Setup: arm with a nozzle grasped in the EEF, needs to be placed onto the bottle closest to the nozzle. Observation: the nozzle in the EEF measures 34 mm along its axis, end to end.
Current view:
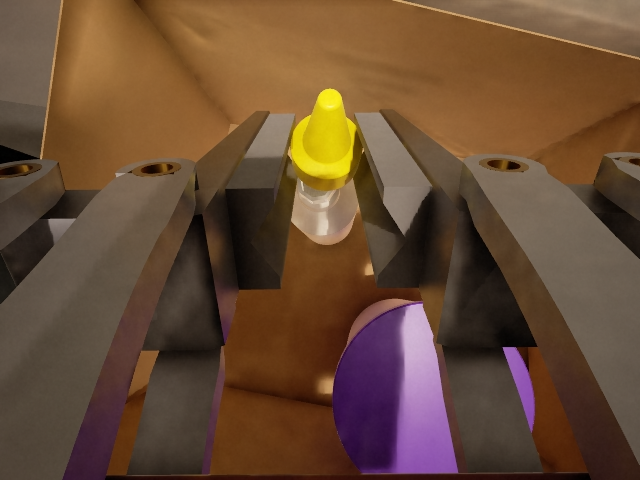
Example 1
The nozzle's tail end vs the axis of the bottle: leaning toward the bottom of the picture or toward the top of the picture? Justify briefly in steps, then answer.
Leading end at (325, 160)
30 mm back along its center line: (329, 107)
If it were straight, that would be at (319, 124)
The difference has a component of 16.7 px toward the top of the picture
At about 4.35 px/mm, that's 16.7 / 4.35 = 3.8 mm
Its tail end leans asin(3.8 / 30) = 7° that way, so its leading end points toward the bottom of the picture
So: Up
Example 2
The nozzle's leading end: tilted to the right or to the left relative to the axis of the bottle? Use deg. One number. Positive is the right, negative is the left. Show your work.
Leading end at (325, 160)
30 mm back along its center line: (329, 107)
If it were straight, that would be at (319, 124)
The difference has a component of 9.3 px to the right
At about 4.44 px/mm, that's 9.3 / 4.44 = 2.1 mm
Its tail end leans asin(2.1 / 30) = 4° that way, so its leading end points to the left
So: -4
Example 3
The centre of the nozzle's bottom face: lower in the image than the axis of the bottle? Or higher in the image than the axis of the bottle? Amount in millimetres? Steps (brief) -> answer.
Leading end at (325, 160), bottle at (316, 181)
Gap along the axis ≈ 31.5 mm
Pushed straight on, it lands at (328, 182)
Its miss has a component of 0.9 px toward the bottom of the picture
Scale that way ≈ 2.58 px/mm
Offset = 0.9 / 2.58 = 0.3 mm
So: 0.3 mm lower
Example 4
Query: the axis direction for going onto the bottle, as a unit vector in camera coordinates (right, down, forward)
[0.06, 0.06, 1.00]
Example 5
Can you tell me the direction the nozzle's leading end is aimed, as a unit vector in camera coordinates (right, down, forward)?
[-0.01, 0.19, 0.98]
